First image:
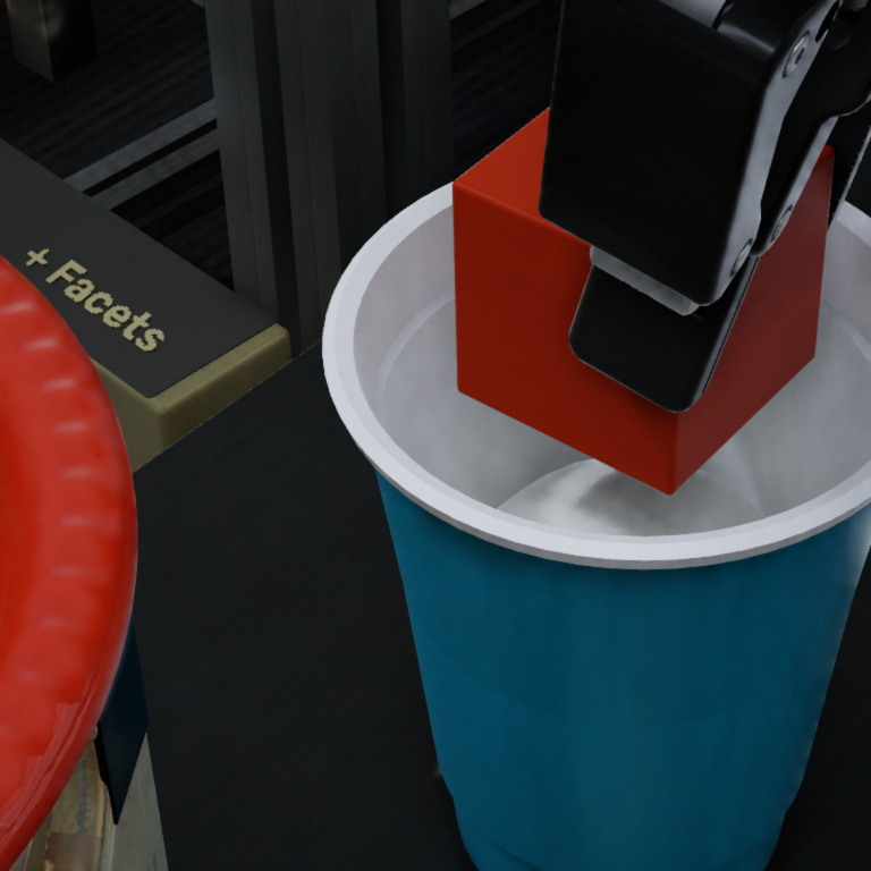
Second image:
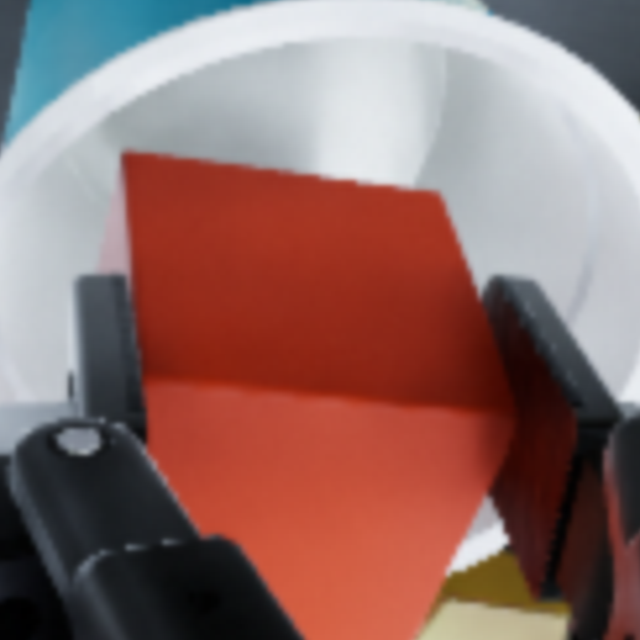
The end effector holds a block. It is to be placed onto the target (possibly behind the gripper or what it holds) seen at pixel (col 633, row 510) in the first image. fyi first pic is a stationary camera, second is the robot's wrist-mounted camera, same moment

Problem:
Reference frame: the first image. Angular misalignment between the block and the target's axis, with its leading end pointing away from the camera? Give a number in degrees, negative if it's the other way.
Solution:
-1.4
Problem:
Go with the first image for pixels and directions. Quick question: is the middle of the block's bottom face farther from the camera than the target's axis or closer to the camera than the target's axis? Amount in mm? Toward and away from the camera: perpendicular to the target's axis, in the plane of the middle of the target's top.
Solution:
Farther, 8.3 mm
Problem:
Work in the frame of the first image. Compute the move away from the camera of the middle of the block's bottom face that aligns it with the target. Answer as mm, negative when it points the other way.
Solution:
-8.3
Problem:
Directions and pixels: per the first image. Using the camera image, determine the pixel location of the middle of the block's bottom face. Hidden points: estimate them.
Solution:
(636, 375)
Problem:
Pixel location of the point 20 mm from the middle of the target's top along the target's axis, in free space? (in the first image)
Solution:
(636, 426)
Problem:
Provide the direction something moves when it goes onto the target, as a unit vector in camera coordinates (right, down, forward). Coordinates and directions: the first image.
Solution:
[0.03, 0.73, 0.69]
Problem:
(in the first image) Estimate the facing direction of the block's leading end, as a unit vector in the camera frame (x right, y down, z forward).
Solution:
[0.02, 0.74, 0.67]
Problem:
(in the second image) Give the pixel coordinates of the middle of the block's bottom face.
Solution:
(248, 299)
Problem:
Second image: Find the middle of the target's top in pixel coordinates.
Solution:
(276, 179)
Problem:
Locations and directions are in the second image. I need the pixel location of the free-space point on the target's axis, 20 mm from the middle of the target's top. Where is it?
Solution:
(298, 259)
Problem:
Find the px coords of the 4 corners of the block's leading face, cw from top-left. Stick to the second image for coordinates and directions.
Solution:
(121, 145), (443, 189), (354, 429), (67, 400)
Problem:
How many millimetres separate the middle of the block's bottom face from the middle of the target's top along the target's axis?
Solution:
24.1 mm
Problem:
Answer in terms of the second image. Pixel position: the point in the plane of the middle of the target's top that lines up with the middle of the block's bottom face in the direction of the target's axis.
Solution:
(226, 201)
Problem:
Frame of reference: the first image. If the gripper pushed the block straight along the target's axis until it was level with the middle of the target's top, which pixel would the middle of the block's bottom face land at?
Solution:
(633, 477)
